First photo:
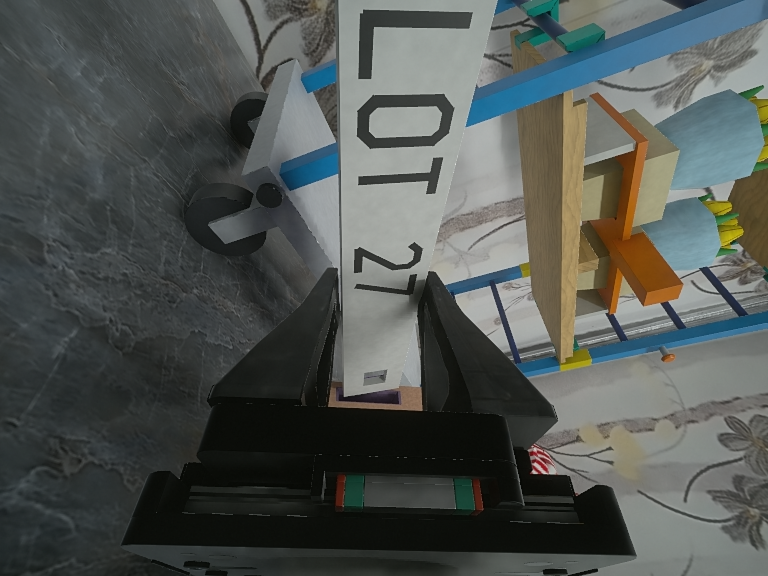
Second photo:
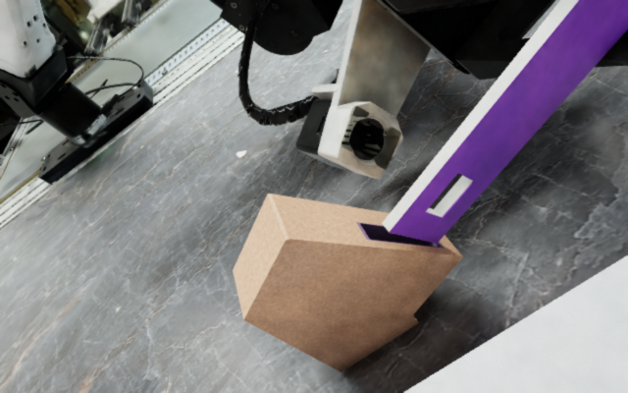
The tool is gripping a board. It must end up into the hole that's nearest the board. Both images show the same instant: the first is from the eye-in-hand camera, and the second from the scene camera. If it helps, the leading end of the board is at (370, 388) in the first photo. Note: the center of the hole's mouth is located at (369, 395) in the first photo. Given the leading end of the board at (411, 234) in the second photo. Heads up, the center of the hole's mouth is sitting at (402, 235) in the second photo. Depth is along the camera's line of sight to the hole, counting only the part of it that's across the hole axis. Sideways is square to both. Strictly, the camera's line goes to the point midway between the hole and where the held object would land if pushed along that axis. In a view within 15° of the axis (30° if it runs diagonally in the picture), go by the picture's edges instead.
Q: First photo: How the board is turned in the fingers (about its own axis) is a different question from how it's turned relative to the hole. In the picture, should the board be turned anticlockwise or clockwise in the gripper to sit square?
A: clockwise
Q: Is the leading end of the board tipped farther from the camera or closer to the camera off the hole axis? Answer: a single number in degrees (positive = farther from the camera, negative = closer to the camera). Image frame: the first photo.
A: 7
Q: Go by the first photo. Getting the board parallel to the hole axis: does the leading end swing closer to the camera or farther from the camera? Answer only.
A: Closer
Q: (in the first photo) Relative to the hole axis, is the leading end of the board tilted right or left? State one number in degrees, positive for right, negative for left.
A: 8
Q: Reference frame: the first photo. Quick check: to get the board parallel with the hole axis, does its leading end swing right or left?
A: Left
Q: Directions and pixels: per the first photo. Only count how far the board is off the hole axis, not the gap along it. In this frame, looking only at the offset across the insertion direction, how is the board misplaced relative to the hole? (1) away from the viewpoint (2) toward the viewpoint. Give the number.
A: 1
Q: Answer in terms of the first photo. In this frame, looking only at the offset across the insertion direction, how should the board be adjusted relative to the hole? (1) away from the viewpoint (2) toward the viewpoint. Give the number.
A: 2
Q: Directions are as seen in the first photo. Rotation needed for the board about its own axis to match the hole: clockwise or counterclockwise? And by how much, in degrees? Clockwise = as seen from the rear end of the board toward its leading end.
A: Clockwise, 9°
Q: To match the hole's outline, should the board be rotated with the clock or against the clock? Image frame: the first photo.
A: with
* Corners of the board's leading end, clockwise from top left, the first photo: (342, 389), (396, 380), (398, 388), (343, 397)
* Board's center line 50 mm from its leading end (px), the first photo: (375, 347)
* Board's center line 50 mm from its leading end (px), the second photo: (506, 121)
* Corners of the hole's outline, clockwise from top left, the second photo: (359, 223), (430, 232), (442, 247), (369, 239)
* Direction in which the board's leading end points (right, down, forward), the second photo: [-0.54, 0.77, 0.33]
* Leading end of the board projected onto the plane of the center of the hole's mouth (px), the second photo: (406, 241)
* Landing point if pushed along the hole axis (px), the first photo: (369, 391)
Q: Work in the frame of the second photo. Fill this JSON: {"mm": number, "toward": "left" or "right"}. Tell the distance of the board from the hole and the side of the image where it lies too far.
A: {"mm": 2.2, "toward": "right"}
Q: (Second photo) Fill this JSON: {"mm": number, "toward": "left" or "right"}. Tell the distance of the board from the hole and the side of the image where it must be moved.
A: {"mm": 2.2, "toward": "left"}
